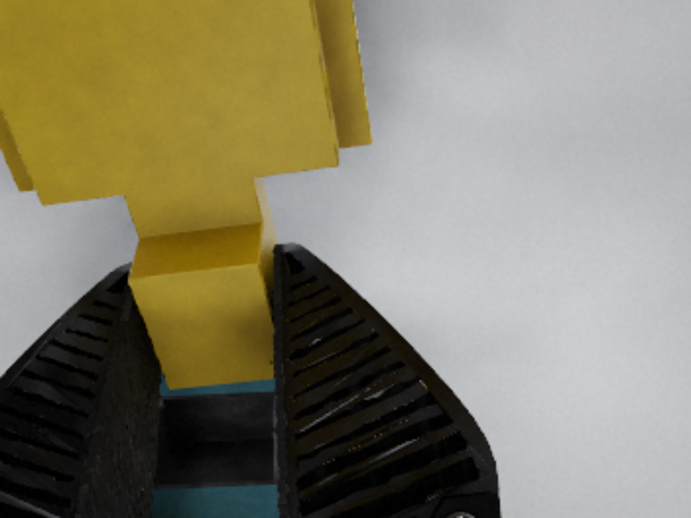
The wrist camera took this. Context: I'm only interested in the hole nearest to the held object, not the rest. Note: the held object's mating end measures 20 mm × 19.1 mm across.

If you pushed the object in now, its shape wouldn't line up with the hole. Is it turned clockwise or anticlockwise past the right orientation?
It's turned clockwise past it.
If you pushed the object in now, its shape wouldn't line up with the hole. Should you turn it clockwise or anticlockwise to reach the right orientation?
Turn it anticlockwise.
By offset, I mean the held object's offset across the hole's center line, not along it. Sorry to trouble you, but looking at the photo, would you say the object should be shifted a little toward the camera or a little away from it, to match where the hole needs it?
away
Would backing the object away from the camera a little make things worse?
No
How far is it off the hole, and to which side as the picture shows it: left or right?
5.4 mm to the right
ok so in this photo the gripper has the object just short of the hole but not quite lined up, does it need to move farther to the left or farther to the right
farther to the left
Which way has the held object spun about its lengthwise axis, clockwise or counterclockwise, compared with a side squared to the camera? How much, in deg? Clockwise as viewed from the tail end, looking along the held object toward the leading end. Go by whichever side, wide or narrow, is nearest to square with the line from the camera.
16° clockwise
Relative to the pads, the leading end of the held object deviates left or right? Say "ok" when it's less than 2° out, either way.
ok
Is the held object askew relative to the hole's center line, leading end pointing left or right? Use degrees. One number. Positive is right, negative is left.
+7
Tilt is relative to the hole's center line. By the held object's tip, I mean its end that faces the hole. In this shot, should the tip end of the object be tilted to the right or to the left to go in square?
It should be tilted to the left.
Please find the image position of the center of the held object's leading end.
(232, 344)
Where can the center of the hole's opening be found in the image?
(214, 438)
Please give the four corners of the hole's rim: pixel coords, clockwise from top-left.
(161, 399), (273, 394), (273, 480), (150, 485)
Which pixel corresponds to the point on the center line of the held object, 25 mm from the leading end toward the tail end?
(197, 228)
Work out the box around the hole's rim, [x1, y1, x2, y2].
[150, 394, 273, 485]
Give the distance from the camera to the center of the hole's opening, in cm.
17.4 cm
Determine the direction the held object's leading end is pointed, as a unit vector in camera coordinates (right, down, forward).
[0.17, 0.76, 0.62]
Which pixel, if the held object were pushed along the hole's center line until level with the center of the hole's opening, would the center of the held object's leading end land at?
(243, 437)
